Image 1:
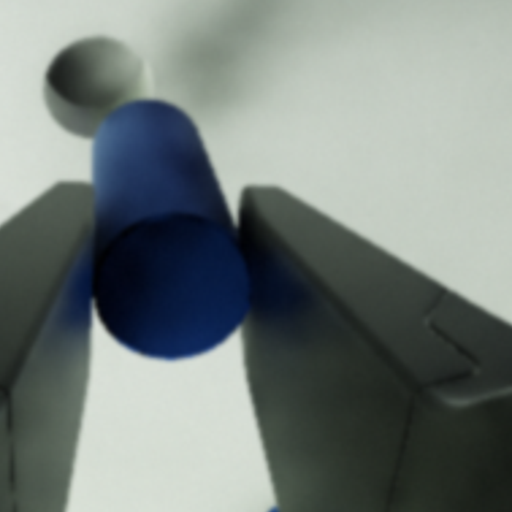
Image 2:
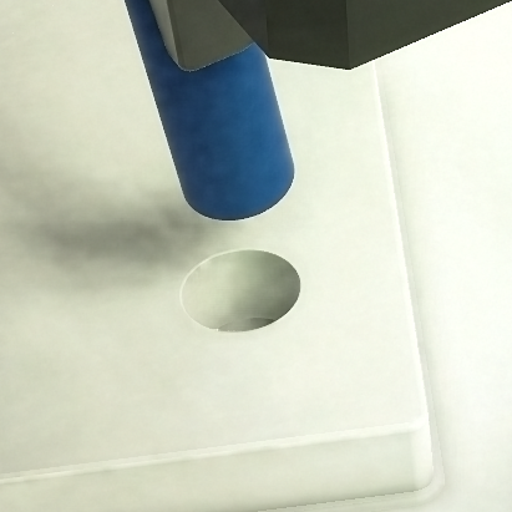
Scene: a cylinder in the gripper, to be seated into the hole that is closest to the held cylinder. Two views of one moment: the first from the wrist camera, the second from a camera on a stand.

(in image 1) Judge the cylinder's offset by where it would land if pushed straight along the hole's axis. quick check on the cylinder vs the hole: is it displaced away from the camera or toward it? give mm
away from the camera, 6 mm

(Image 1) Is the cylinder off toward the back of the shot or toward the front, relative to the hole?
Toward the back

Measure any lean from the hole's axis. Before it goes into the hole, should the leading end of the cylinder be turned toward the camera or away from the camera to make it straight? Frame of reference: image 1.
toward

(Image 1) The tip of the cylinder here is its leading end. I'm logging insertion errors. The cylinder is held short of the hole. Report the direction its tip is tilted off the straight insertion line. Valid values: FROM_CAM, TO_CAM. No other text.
FROM_CAM

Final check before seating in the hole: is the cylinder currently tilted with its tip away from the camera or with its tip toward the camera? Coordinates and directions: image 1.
It is tilted with its tip 8° away from the camera.

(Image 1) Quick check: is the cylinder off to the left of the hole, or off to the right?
It's off to the right.
